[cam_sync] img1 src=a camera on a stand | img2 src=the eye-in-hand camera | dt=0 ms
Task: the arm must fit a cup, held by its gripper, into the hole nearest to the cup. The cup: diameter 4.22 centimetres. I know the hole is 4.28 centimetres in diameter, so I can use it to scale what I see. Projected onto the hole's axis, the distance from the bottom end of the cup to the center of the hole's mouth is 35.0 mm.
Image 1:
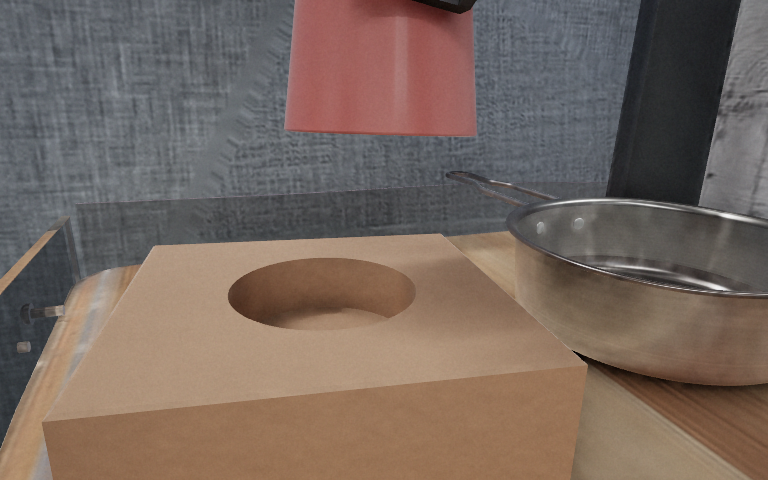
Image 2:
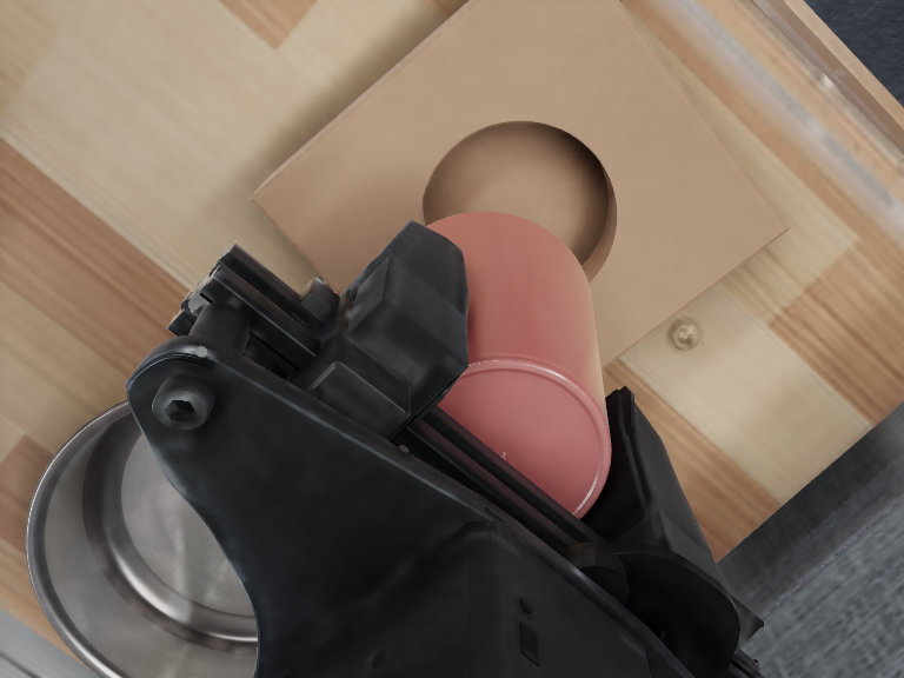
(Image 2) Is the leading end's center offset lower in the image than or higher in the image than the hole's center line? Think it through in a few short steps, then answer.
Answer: Leading end at (482, 317), hole at (518, 220)
Gap along the axis ≈ 35.0 mm
Pushed straight in, it lands at (479, 266)
Its miss has a component of 46.7 px toward the bottom of the picture
Scale that way ≈ 4.42 px/mm
Offset = 46.7 / 4.42 = 10.6 mm
Final answer: Lower

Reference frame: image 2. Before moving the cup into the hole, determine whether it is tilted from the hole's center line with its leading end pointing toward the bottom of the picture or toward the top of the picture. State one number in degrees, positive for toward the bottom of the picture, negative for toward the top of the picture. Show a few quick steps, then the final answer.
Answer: Leading end at (482, 317)
50 mm back along its center line: (499, 450)
If it were straight, that would be at (488, 426)
The difference has a component of 24.3 px toward the bottom of the picture
At about 6.2 px/mm, that's 24.3 / 6.2 = 3.9 mm
Its back end leans asin(3.9 / 50) = 4° that way, so its leading end points toward the top of the picture
Final answer: -4

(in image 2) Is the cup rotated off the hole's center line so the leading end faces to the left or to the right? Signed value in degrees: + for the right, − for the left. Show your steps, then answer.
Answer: Leading end at (482, 317)
50 mm back along its center line: (499, 450)
If it were straight, that would be at (488, 426)
The difference has a component of 11.8 px to the right
At about 6.82 px/mm, that's 11.8 / 6.82 = 1.7 mm
Its back end leans asin(1.7 / 50) = 2° that way, so its leading end points to the left
Final answer: -2
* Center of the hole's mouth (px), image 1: (323, 288)
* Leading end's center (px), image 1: (380, 133)
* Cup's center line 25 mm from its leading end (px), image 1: (383, 13)
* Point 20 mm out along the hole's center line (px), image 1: (322, 203)
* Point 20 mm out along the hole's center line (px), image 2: (523, 243)
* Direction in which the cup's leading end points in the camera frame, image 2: [-0.03, -0.41, 0.91]
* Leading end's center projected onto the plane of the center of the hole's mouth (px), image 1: (377, 280)
